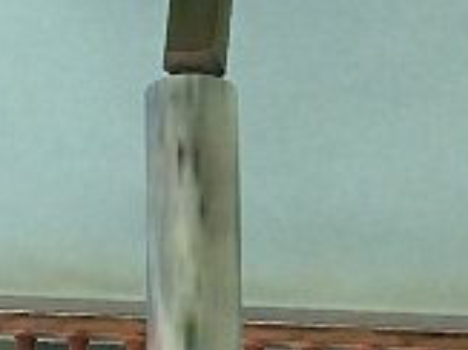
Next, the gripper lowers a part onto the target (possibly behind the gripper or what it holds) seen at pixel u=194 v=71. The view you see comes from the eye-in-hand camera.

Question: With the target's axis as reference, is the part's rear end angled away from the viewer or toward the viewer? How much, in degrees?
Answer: away, 6°

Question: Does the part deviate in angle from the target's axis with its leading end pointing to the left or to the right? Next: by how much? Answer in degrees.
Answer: left, 4°

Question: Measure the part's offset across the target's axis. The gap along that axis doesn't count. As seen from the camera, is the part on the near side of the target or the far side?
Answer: far

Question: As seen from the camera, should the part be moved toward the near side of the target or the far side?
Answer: near

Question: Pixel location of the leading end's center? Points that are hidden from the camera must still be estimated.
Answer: [191, 94]

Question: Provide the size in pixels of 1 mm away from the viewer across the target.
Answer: 4.4

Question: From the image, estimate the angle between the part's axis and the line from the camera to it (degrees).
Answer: 66°

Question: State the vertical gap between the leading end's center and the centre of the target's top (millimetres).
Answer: 1 mm

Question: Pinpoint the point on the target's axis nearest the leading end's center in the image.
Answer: [194, 79]

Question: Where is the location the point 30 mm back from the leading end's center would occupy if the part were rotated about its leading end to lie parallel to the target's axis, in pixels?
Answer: [177, 313]

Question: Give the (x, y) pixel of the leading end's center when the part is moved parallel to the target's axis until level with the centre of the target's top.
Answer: [192, 86]
